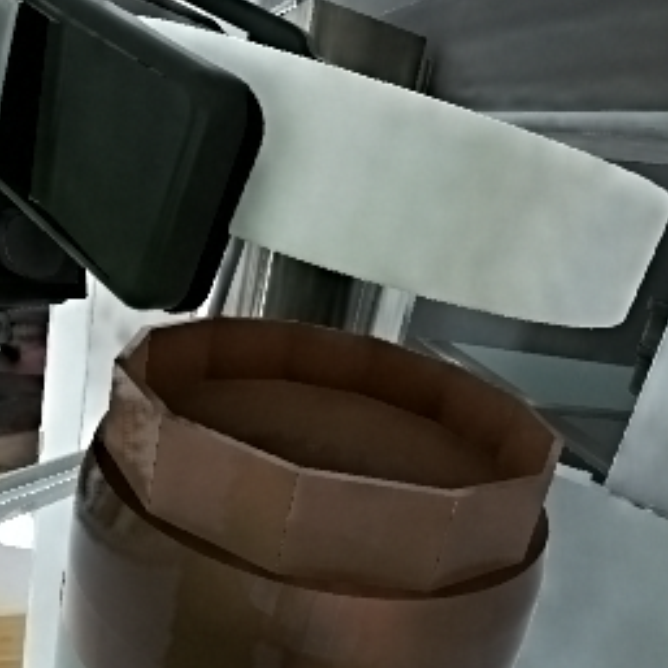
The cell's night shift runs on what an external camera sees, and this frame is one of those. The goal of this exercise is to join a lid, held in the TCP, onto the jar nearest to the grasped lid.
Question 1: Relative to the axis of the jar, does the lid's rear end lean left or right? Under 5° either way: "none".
none

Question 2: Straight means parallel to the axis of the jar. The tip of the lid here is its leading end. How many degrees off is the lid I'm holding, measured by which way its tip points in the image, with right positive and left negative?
-3.3°

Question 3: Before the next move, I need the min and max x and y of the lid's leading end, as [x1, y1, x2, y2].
[92, 151, 621, 330]

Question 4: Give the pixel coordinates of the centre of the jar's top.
(349,381)

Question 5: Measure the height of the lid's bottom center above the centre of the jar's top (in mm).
23 mm

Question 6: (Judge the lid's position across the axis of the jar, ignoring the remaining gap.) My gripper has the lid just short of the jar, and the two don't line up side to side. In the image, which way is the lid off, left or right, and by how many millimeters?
Left, 2 mm

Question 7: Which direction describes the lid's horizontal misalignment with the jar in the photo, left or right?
Left

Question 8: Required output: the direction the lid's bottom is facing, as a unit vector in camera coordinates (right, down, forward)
[-0.29, 0.89, 0.35]

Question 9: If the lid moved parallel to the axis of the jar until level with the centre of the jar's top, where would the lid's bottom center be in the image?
(335,375)

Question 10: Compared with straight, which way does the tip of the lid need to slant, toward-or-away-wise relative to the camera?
Toward the camera

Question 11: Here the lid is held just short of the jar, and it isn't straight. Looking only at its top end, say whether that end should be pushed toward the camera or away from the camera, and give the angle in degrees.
Away from the camera, 2.9°

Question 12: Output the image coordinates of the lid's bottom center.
(369,229)

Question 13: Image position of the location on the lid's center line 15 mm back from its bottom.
(400,121)

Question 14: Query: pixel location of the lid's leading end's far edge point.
(376,207)
